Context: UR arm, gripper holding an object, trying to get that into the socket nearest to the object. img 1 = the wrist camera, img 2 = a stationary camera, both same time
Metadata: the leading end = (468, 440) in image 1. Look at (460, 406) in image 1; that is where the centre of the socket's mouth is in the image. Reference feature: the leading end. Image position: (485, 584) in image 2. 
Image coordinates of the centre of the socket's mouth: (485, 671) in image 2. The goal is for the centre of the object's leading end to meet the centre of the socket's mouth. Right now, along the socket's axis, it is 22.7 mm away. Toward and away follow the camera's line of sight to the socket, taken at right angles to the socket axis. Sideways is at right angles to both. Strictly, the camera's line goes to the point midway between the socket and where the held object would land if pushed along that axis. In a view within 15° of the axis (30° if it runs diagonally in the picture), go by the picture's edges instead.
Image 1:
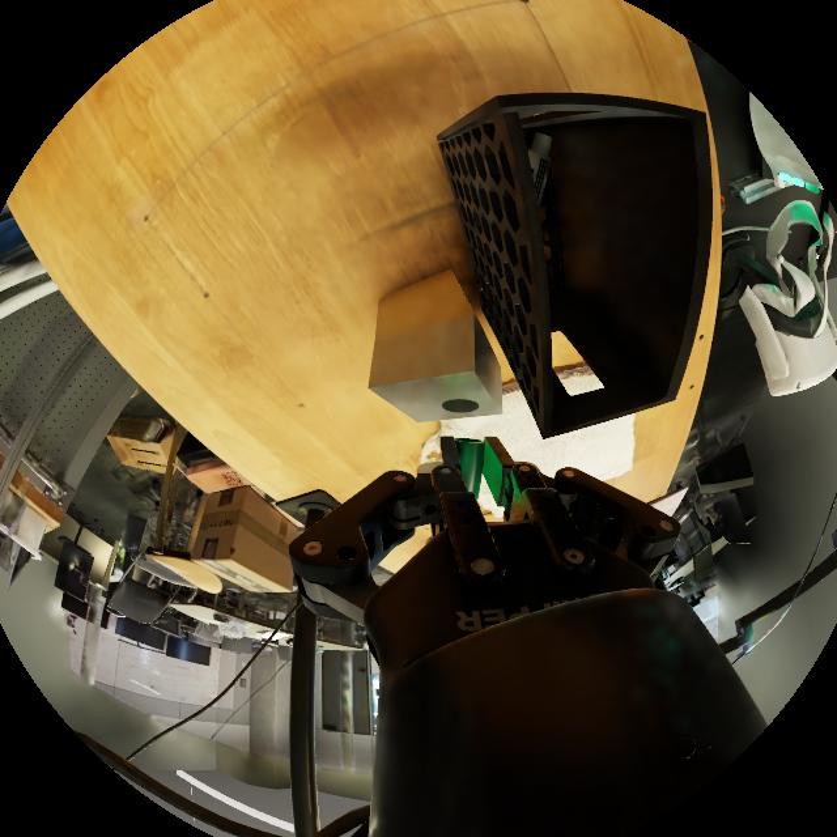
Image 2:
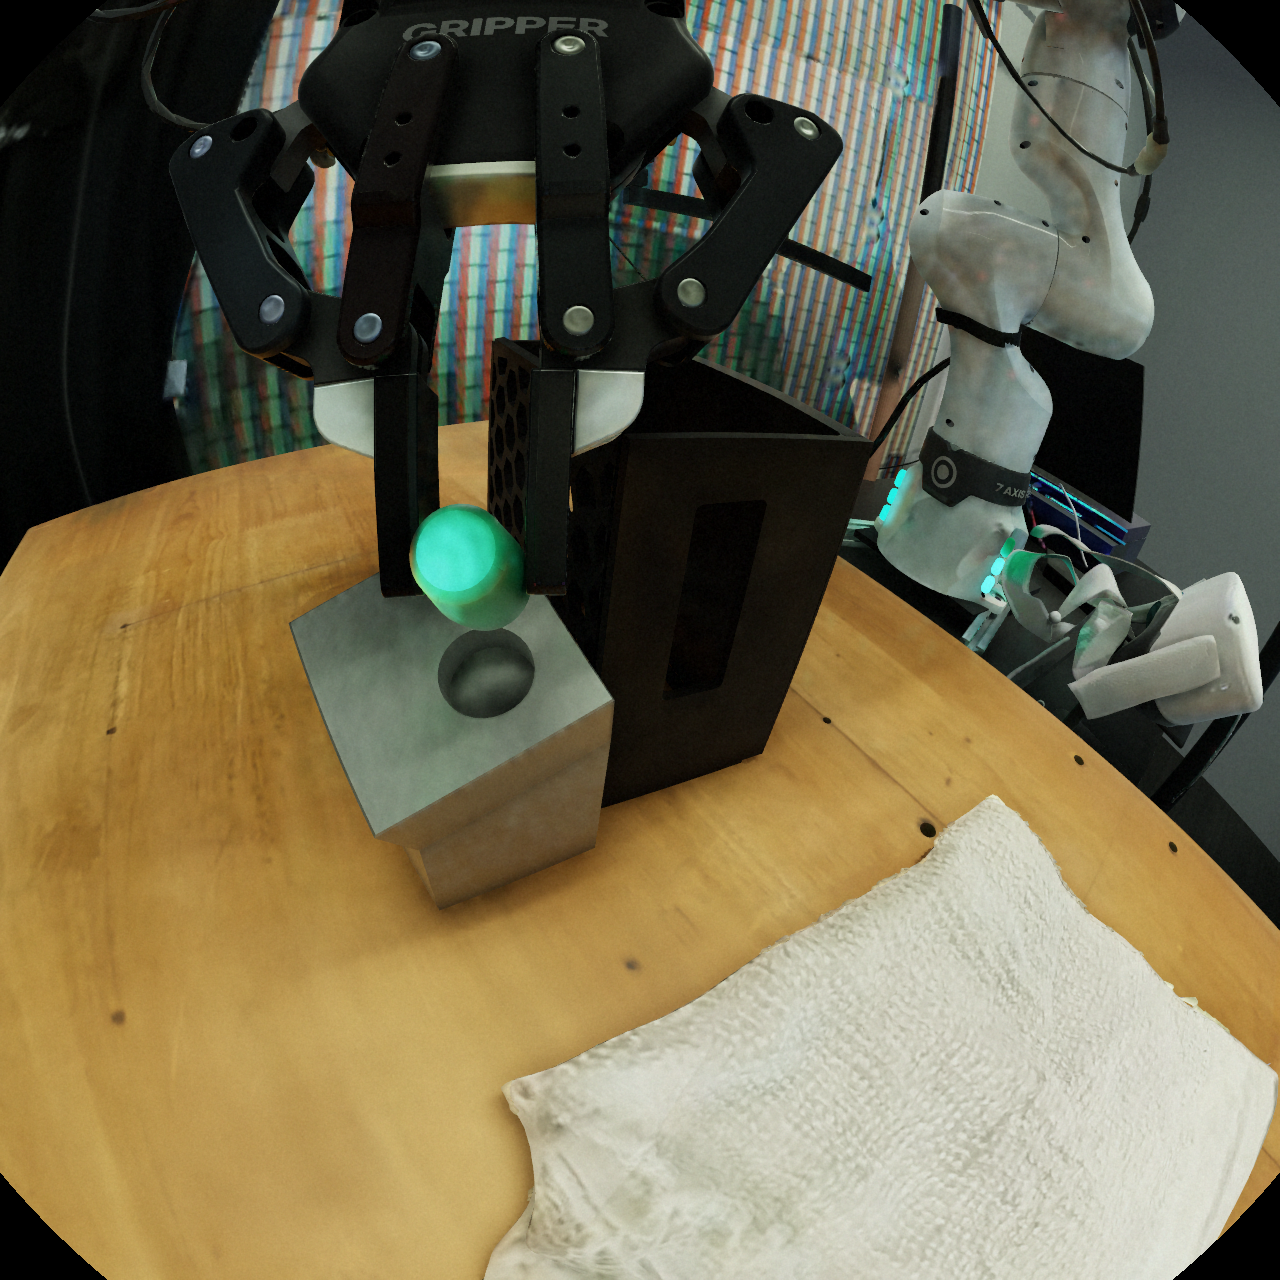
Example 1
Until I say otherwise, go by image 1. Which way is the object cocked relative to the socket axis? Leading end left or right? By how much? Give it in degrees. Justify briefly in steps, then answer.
Leading end at (468, 440)
20 mm back along its center line: (465, 476)
If it were straight, that would be at (467, 477)
The difference has a component of 2.3 px left
At about 1.86 px/mm, that's 2.3 / 1.86 = 1.2 mm
Its tail end leans asin(1.2 / 20) = 3° that way, so its leading end points right
Answer: 3° right
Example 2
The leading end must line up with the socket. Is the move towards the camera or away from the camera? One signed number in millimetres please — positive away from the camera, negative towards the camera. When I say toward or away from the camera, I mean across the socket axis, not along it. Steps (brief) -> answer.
Image 1: leading end at (468, 440), socket at (460, 406)
Image 2: leading end at (485, 584), socket at (485, 671)
Let g be the gap along the axis, d the offset away from image 1's camera, and s the offset to the right in image 1
s ≈ 5.0 mm
In image 1 it looks 18.2 mm out along the axis: 0.93 g + 0.37 d - 0.01 s = 18.2
In image 2 it looks 15.0 mm out along the axis: 0.41 g - 0.88 d - 0.24 s = 15.0
Solving: g = 22.7 mm, d = -7.8 mm
Answer: 7.8
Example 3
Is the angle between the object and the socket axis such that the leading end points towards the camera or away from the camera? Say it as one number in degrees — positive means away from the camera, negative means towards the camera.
-23
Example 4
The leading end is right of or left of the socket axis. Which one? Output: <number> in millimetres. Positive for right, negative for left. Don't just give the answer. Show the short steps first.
Leading end at (468, 440), socket at (460, 406)
Gap along the axis ≈ 22.7 mm
Pushed straight in, it lands at (469, 401)
Its miss has a component of 8.8 px right
Scale that way ≈ 1.74 px/mm
Offset = 8.8 / 1.74 = 5.1 mm
Answer: 5.1
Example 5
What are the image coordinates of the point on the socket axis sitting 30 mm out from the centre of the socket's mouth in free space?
(459, 456)
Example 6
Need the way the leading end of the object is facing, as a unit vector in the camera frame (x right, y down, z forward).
[0.07, -0.99, -0.08]
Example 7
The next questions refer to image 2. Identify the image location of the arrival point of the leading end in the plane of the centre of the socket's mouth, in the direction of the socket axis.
(502, 635)
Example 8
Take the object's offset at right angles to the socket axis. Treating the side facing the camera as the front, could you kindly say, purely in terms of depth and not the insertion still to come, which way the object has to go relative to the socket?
Toward the front
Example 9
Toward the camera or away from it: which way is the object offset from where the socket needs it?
Away
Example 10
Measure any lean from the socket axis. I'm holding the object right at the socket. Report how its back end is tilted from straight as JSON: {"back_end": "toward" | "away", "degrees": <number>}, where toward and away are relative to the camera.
{"back_end": "toward", "degrees": 22}
